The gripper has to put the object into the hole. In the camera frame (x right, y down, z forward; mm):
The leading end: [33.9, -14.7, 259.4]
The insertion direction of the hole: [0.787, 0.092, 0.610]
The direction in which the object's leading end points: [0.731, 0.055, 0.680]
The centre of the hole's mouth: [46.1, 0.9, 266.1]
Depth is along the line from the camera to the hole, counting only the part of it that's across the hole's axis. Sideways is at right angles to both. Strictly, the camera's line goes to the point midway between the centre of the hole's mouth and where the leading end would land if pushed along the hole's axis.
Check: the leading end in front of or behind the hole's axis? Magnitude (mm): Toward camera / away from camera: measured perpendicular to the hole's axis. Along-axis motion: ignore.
4 mm behind
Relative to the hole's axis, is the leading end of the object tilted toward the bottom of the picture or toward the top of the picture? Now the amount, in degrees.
1° up
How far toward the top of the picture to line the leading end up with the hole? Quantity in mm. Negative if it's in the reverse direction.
-14
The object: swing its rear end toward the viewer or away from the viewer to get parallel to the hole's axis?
Away
